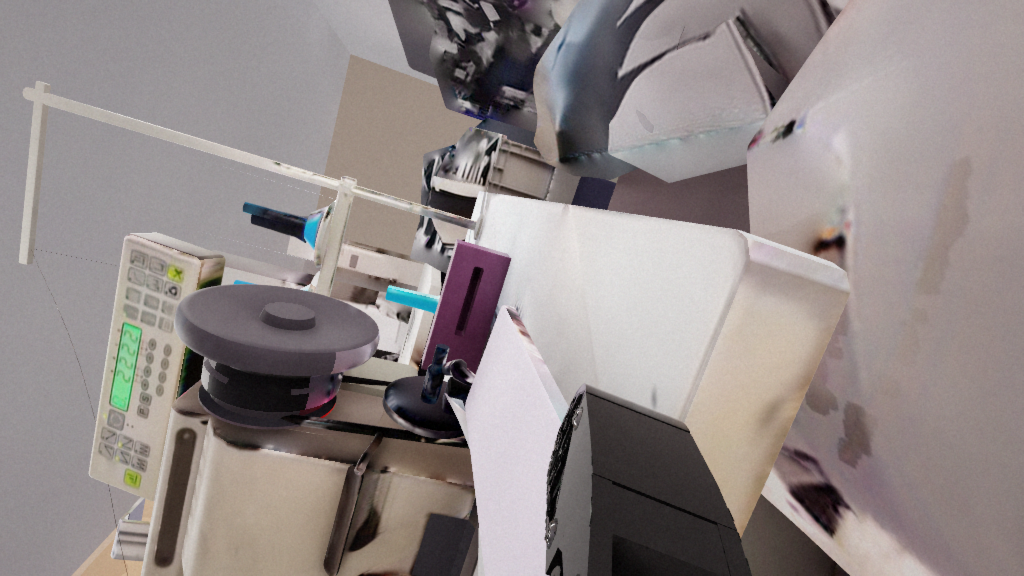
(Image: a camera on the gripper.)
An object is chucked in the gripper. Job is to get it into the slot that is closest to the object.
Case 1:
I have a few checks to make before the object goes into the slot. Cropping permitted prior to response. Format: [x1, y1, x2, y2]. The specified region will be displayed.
[230, 126, 680, 576]
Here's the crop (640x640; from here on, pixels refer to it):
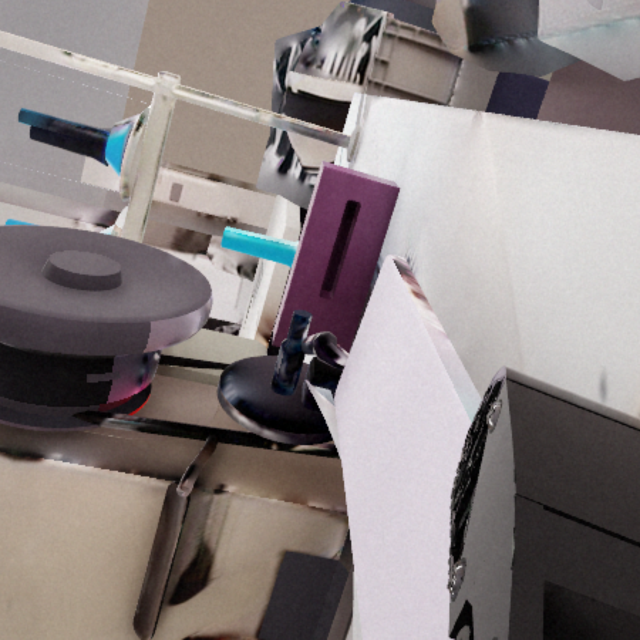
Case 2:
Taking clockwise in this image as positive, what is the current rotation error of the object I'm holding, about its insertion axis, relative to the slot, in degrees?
+2°
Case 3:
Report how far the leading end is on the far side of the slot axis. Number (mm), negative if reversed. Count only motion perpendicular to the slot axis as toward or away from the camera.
-11.4
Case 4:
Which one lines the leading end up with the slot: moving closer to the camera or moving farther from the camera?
farther
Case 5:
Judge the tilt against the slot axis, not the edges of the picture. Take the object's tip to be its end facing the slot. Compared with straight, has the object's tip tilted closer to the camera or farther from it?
Closer to the camera.
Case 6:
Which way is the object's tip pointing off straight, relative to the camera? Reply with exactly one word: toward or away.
toward
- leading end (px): [368, 327]
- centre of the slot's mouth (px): [339, 250]
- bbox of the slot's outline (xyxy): [318, 199, 361, 300]
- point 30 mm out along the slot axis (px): [342, 261]
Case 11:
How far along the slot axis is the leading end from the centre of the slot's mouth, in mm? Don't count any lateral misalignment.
Hard to tell from this far: probably 140 to 188 mm. A closer look would settle it.
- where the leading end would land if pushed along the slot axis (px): [341, 234]
